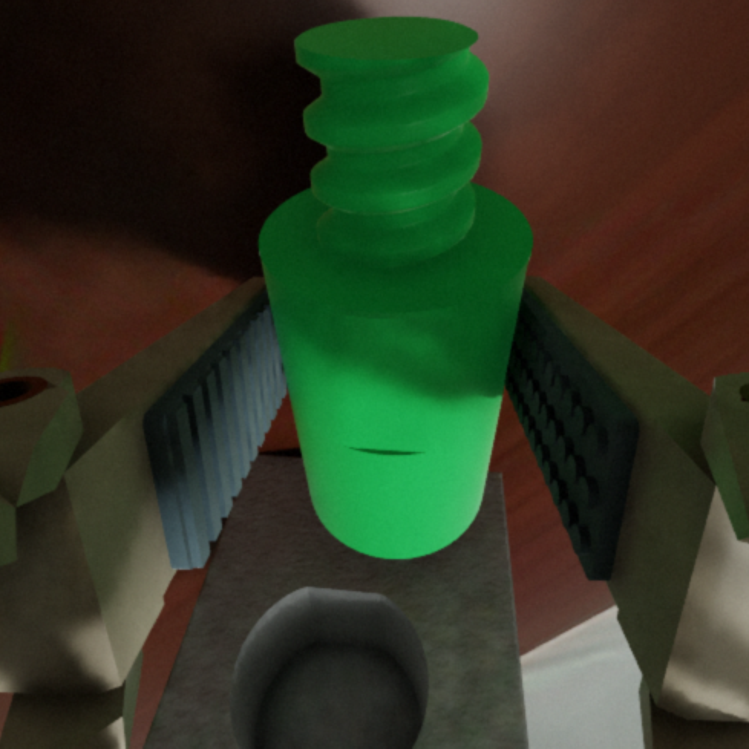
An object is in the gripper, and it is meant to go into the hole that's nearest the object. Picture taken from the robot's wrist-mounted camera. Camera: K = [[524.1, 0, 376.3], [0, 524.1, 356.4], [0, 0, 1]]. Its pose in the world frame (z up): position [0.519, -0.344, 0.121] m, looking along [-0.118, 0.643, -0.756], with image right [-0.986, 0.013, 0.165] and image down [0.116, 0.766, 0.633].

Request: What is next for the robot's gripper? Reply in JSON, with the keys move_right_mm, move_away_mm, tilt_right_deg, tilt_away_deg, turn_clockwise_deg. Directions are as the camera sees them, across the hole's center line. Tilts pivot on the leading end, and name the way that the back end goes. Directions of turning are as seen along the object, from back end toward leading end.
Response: {"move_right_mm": -18.7, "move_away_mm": -31.0, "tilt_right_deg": 1, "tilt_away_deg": 3, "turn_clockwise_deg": 0}
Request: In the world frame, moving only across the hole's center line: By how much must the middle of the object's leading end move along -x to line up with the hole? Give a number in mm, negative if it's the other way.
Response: -21.4
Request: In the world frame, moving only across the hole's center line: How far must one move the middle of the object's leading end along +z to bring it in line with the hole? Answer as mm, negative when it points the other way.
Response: 29.2
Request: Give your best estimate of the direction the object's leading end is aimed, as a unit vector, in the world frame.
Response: [-0.02, 1.00, -0.05]
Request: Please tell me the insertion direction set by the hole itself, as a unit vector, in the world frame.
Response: [0.00, 1.00, 0.00]
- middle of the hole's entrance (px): (330, 677)
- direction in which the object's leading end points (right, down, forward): [0.03, 0.73, 0.68]
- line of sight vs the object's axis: 34 deg
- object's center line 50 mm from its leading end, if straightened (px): (398, 305)
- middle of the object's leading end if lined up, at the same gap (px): (317, 610)
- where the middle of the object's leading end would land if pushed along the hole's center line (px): (394, 551)
